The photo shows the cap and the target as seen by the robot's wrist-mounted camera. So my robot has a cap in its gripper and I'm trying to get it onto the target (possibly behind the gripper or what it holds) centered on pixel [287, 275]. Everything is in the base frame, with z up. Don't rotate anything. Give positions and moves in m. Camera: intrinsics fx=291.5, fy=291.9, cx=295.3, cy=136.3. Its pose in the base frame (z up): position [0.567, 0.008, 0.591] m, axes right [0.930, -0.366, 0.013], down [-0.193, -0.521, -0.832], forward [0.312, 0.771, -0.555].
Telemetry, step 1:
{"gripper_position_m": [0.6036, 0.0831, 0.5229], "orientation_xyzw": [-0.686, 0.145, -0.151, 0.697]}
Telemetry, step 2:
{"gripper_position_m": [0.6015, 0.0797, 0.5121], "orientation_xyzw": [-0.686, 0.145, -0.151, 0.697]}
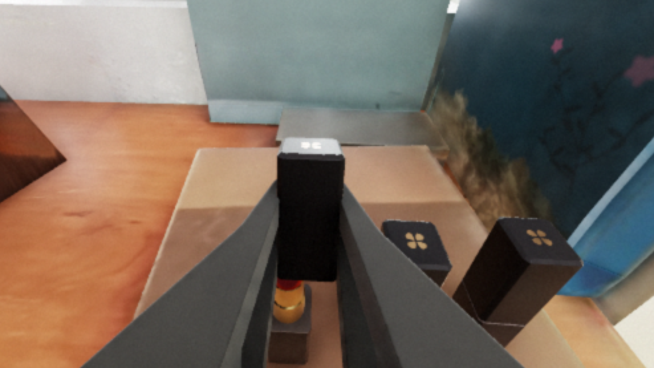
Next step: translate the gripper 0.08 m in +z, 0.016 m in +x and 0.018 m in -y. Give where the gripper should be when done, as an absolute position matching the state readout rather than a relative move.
[0.6175, 0.0617, 0.5921]

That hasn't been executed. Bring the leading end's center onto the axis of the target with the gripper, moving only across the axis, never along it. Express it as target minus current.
[-0.0056, 0.0048, 0.0000]

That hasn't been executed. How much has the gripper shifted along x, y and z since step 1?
[-0.0021, -0.0034, -0.0108]

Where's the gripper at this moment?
[0.6015, 0.0797, 0.5121]
